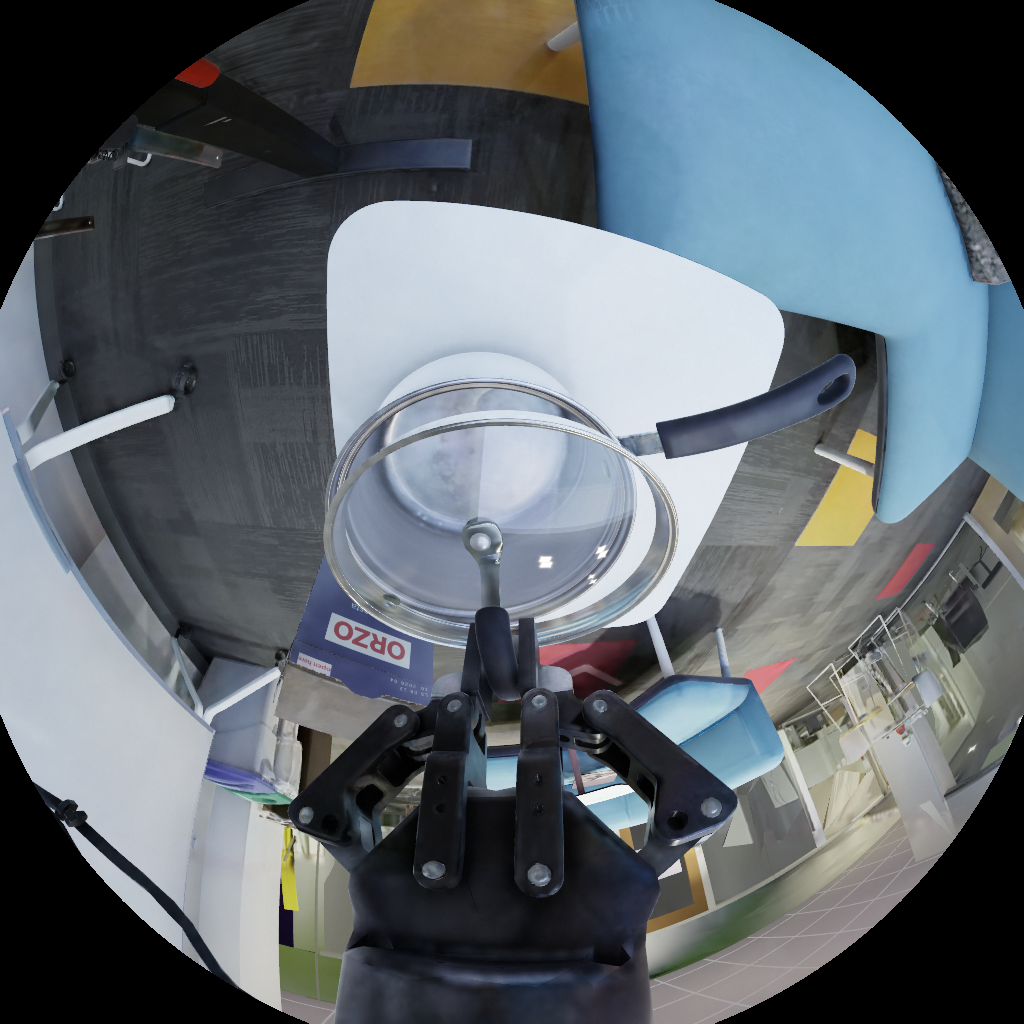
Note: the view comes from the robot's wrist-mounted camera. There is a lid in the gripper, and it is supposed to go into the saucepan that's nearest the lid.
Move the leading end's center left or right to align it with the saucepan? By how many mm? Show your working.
Leading end at (501, 551), saucepan at (482, 534)
Gap along the axis ≈ 22.6 mm
Pushed straight in, it lands at (498, 523)
Its miss has a component of 16.9 px right
Scale that way ≈ 1.84 px/mm
Offset = 16.9 / 1.84 = 9.2 mm
Answer: 9.2 mm left

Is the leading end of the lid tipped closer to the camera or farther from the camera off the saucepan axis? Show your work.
If it were straight, the lid would be seen about 44° from end-on
It's seen about 51° from end-on
Its rear end leans 51 - 44 = 7° farther from the camera, so its leading end points closer to the camera
Answer: Closer

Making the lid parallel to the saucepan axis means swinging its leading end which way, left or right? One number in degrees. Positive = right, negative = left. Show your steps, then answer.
Leading end at (501, 551)
50 mm back along its center line: (504, 644)
If it were straight, that would be at (510, 636)
The difference has a component of 6.4 px left
At about 2.45 px/mm, that's 6.4 / 2.45 = 2.6 mm
Its rear end leans asin(2.6 / 50) = 3° that way, so its leading end points right
Answer: -3

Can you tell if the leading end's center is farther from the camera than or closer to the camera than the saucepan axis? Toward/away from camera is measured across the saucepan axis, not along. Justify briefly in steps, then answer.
Leading end at (501, 551), saucepan at (482, 534)
Gap along the axis ≈ 22.6 mm
Pushed straight in, it lands at (498, 523)
Its miss has a component of 10.5 px closer to the camera
Scale that way ≈ 1.4 px/mm
Offset = 10.5 / 1.4 = 7.5 mm
Answer: Closer

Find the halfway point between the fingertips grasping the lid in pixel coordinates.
(505, 636)

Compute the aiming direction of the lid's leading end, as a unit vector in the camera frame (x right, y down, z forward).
[-0.04, -0.71, 0.71]

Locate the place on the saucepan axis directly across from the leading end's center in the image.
(484, 564)
